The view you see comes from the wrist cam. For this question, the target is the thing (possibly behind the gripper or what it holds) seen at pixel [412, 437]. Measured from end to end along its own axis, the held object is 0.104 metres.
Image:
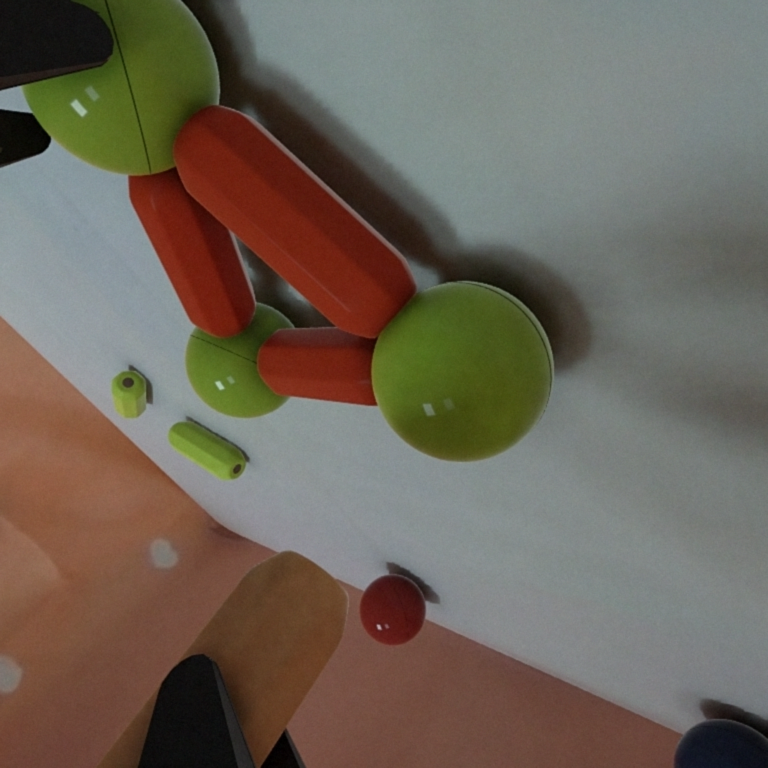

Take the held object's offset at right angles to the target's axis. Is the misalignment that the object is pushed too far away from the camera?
Yes
